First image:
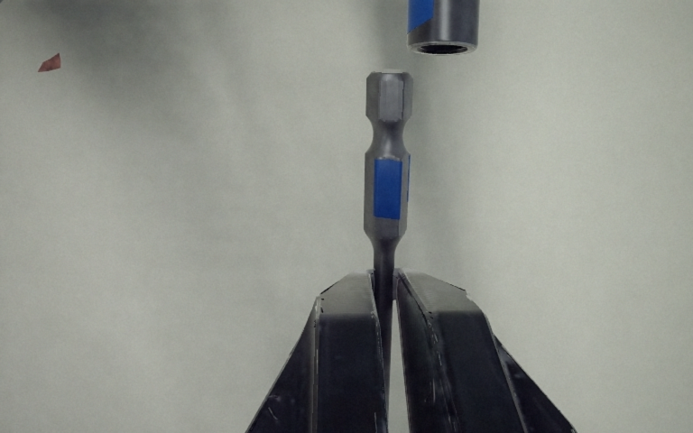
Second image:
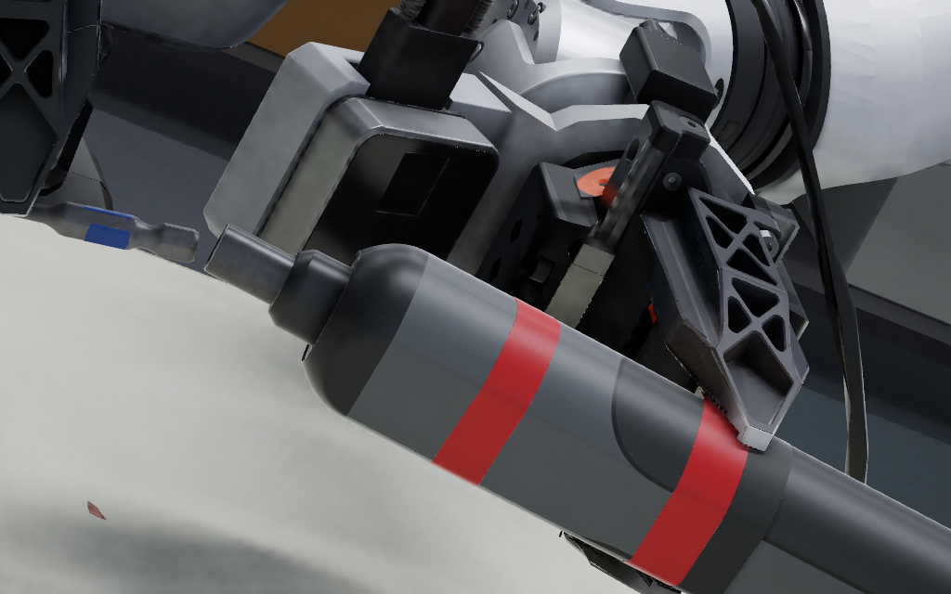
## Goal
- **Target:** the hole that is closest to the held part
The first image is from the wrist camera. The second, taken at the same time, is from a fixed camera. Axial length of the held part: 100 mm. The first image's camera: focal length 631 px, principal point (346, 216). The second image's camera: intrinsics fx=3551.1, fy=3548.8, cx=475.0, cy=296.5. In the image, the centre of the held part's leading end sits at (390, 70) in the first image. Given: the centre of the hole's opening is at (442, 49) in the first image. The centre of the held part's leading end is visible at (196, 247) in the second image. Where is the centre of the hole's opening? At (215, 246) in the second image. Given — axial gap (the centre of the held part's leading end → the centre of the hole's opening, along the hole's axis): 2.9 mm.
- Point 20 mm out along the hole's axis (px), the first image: (437, 186)
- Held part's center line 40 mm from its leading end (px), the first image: (382, 308)
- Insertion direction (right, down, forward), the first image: [0.03, -1.00, -0.08]
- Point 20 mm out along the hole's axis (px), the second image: (121, 197)
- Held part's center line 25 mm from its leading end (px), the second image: (67, 219)
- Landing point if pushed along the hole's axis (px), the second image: (210, 254)
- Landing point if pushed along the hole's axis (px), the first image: (390, 51)

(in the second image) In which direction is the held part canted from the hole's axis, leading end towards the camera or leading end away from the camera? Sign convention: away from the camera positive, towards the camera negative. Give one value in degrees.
0

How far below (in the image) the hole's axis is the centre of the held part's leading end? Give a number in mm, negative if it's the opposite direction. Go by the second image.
1.8

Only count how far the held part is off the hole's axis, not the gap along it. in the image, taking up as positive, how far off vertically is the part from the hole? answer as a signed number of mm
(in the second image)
-1.8 mm

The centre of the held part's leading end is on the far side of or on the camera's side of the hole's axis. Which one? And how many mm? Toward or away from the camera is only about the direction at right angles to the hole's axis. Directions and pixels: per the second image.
Far side, 7.5 mm

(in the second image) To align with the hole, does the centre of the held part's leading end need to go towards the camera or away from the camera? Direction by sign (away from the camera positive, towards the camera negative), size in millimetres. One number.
-7.5

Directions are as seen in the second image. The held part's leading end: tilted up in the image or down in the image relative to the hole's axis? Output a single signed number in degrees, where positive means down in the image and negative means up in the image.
-15

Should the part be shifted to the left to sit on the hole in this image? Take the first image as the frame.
No
